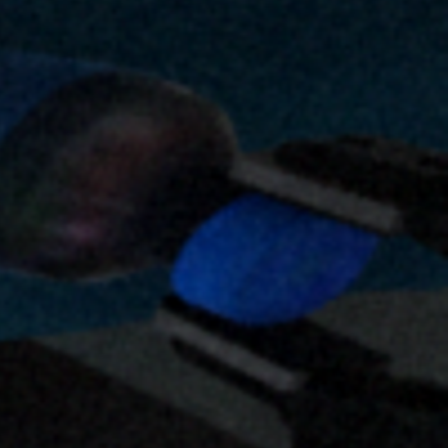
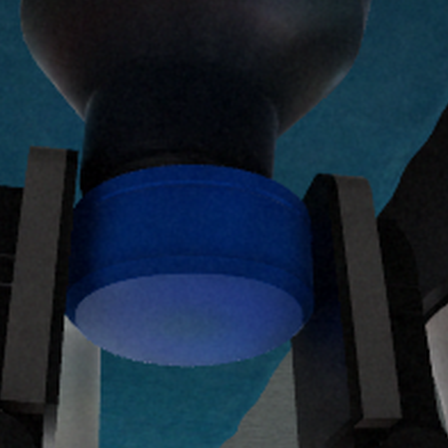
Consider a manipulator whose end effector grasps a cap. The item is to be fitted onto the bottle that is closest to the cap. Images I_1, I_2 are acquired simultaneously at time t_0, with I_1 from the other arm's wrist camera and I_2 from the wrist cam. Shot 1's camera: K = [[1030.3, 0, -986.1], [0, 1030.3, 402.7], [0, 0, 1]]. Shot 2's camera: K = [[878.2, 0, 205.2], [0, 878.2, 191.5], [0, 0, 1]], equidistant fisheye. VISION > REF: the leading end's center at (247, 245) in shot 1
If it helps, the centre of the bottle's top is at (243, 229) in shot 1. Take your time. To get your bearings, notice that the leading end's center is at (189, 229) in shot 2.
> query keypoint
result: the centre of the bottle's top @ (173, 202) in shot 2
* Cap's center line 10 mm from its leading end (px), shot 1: (288, 261)
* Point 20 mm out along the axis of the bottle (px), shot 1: (331, 256)
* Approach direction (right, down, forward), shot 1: [-0.01, -0.47, 0.88]
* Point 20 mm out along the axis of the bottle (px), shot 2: (161, 329)
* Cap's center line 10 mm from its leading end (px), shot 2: (190, 291)
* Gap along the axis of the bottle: 3.3 mm
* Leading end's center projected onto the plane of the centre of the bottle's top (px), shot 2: (191, 210)
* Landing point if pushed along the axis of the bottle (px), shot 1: (233, 240)
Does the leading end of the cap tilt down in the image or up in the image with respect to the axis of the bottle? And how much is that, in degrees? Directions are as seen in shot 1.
Up, 4°
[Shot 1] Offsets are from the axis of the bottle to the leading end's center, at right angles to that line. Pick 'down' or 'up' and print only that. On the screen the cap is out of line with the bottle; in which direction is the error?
down
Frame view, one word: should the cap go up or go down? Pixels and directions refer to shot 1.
up
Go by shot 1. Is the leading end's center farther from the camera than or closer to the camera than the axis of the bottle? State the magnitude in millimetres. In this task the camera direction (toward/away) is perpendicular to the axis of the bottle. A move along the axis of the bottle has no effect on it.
Closer, 0.1 mm
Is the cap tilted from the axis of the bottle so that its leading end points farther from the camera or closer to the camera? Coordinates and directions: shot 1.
Closer
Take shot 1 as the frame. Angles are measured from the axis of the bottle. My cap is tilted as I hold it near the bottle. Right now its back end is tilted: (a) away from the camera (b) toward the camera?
a
